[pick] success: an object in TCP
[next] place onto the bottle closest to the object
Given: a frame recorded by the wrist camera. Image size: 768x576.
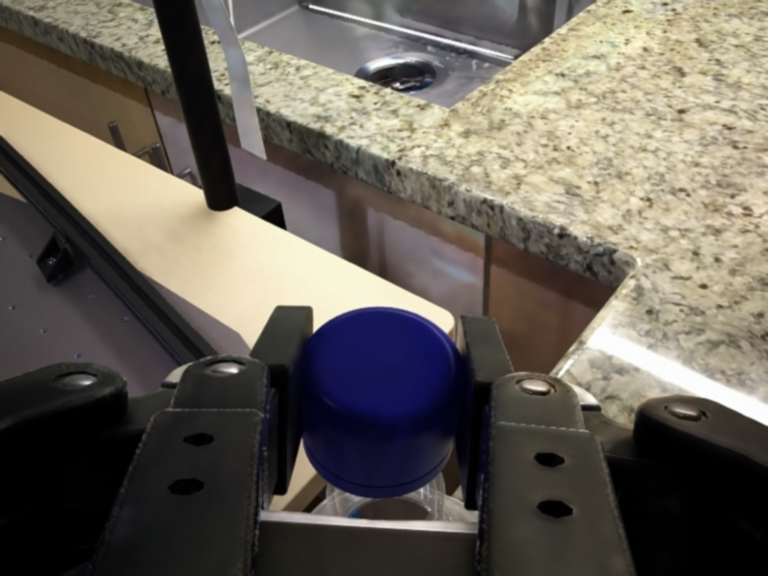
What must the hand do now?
Tilt the object's upper end 6 degrees to the left, pivoting on its lower end. Move the object 2.6 mm nearer to the camera. Then slide it straight on.
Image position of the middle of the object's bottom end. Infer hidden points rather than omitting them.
[377, 431]
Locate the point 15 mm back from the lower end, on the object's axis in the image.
[380, 383]
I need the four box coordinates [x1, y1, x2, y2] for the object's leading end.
[302, 373, 452, 499]
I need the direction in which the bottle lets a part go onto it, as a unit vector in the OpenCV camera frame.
[0.07, 0.73, 0.68]
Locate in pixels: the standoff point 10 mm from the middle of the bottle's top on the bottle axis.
[382, 463]
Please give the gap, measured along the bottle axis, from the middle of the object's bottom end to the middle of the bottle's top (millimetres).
17.2
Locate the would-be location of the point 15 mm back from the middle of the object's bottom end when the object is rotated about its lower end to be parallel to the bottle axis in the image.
[371, 383]
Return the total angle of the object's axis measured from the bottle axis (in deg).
6
